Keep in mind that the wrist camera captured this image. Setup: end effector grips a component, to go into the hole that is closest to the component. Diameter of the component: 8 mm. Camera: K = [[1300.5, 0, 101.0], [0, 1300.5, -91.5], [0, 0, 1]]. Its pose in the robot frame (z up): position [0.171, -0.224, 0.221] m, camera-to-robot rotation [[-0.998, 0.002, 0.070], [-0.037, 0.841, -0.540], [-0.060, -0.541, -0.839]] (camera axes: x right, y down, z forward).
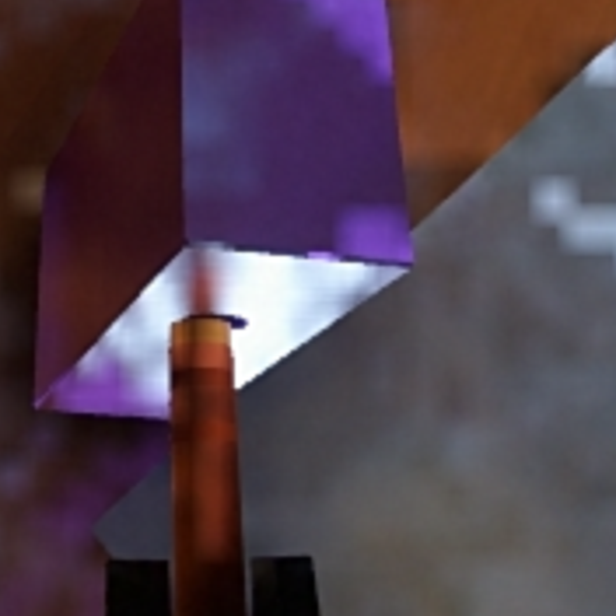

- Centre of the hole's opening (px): (213, 323)
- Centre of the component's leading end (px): (199, 324)
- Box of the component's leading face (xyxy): [169, 316, 230, 332]
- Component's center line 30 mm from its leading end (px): (210, 598)
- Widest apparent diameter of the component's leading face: 61 px
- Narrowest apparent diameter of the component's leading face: 16 px
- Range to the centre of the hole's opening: 17.0 cm
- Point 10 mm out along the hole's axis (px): (215, 407)
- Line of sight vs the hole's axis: 75 deg
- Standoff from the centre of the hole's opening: 0.3 mm
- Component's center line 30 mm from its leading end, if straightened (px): (205, 598)
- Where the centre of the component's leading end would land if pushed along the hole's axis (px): (199, 322)
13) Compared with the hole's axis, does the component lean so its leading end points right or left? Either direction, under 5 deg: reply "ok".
ok
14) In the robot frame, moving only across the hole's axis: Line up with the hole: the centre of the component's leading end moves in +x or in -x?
-x
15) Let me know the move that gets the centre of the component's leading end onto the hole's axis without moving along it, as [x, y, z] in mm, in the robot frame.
[-1.7, 0.0, -0.5]
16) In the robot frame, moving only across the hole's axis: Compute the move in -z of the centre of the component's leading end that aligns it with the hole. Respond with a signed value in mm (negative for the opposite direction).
+0.5
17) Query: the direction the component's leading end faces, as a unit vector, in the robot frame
[0.04, -1.00, 0.02]
